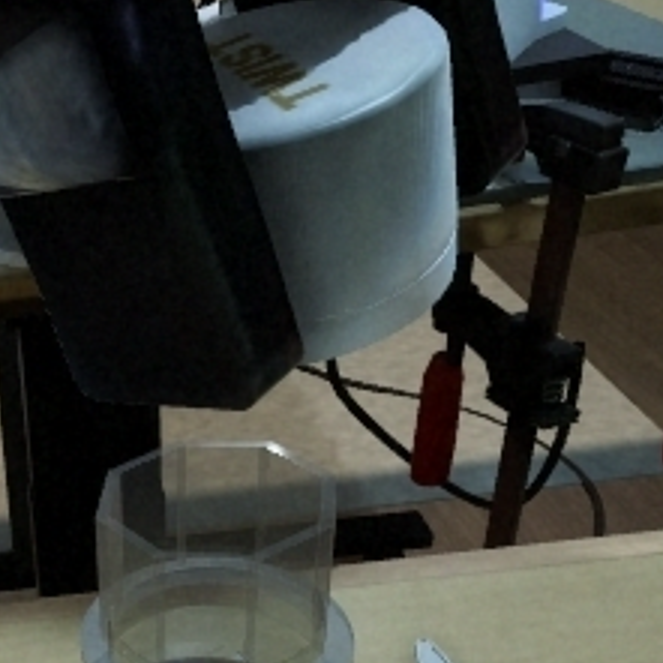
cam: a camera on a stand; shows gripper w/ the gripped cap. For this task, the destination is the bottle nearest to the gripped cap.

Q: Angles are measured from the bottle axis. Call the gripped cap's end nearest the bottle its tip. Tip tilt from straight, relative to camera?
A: 8.2° away from the camera.
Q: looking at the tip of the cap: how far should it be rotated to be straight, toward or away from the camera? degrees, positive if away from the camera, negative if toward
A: -8.2°
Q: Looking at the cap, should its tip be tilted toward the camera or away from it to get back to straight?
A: toward
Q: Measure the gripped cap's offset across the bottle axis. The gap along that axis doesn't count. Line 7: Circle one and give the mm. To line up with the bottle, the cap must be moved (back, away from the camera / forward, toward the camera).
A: Forward, toward the camera, 2.3 mm
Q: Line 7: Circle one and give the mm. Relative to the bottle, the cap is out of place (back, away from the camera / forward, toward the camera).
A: Back, away from the camera, 2.3 mm
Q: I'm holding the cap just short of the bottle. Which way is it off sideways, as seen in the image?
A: Right.
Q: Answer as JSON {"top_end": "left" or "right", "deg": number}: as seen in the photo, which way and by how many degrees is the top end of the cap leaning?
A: {"top_end": "left", "deg": 5.7}
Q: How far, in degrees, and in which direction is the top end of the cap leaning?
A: 5.7° to the left
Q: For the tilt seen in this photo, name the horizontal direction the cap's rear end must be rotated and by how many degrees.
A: Right, 5.7°
